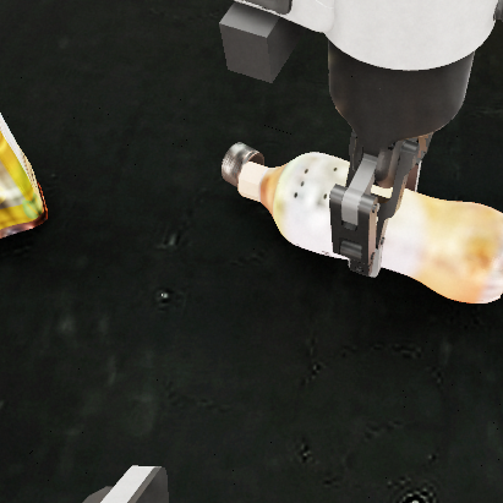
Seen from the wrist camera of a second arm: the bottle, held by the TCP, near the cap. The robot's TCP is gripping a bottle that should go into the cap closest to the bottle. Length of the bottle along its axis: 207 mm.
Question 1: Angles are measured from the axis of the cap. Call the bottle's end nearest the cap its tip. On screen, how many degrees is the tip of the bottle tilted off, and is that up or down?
10°, down
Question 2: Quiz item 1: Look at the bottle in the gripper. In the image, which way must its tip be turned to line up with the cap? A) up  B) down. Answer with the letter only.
A
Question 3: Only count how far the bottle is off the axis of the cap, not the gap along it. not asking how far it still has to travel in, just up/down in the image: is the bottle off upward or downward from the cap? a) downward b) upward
a
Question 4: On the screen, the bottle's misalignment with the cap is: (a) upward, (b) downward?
(b) downward
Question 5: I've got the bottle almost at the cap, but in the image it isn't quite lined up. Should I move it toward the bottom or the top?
top
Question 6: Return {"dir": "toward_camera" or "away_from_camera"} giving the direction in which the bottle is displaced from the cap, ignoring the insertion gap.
{"dir": "toward_camera"}
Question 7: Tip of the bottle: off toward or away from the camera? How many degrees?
Toward, 6°
